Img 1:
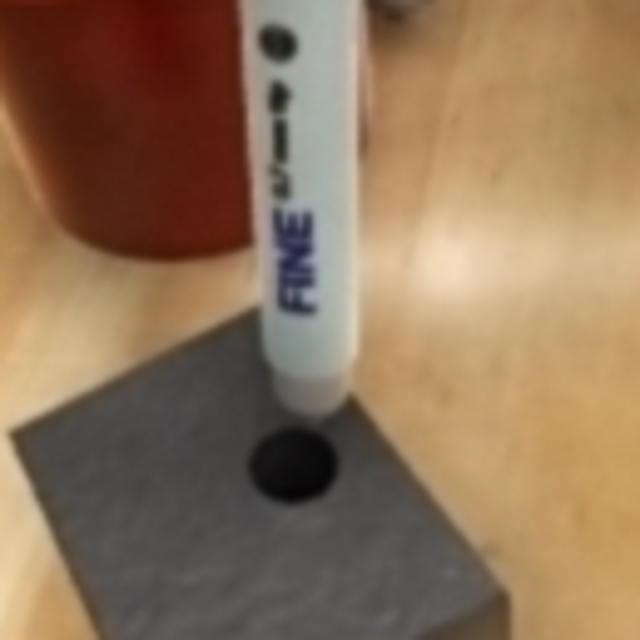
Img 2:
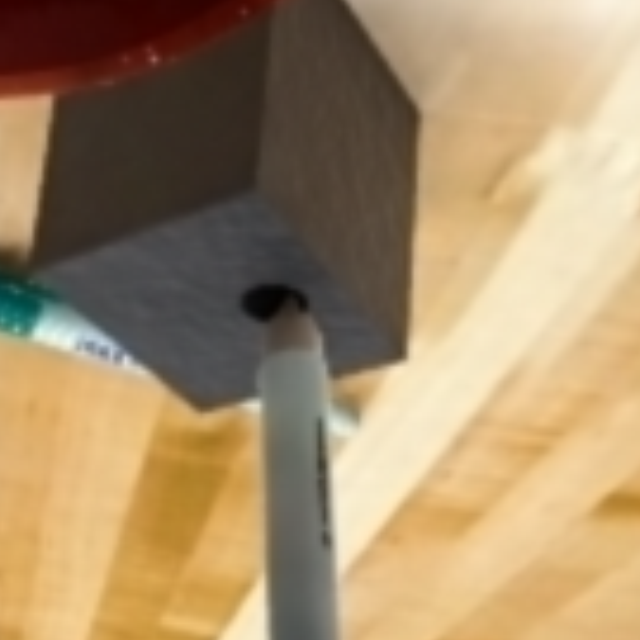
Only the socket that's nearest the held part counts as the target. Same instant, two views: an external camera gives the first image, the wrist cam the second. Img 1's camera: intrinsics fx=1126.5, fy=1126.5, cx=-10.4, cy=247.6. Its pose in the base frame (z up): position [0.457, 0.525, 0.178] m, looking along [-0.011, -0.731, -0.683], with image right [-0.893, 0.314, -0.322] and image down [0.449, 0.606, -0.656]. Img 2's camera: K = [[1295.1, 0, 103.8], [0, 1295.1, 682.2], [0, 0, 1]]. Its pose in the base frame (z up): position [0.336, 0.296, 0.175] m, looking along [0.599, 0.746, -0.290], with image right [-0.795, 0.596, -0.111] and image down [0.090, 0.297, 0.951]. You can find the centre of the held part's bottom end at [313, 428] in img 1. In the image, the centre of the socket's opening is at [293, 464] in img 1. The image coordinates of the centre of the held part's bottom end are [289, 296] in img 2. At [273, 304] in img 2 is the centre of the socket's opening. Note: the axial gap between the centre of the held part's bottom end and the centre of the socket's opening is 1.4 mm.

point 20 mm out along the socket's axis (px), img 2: [264, 413]
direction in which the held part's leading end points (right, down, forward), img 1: [0.20, 0.75, 0.63]
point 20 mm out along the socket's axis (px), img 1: [268, 371]
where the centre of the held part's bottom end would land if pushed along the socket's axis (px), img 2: [290, 288]
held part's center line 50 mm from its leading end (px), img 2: [301, 570]
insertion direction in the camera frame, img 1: [0.32, 0.66, 0.68]
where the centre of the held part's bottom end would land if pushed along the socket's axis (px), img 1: [314, 434]

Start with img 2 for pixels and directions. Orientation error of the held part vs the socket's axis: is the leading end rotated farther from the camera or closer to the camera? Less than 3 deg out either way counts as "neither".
farther

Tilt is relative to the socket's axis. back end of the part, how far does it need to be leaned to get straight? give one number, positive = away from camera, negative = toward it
+8°
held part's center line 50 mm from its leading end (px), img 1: [301, 95]

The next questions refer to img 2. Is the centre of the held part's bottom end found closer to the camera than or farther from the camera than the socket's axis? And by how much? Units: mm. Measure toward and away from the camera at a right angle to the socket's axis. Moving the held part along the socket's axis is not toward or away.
closer, 4.5 mm

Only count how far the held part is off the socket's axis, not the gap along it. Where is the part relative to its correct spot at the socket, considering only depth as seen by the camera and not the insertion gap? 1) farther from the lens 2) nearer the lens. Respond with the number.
2

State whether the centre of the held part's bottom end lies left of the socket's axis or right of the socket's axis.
right
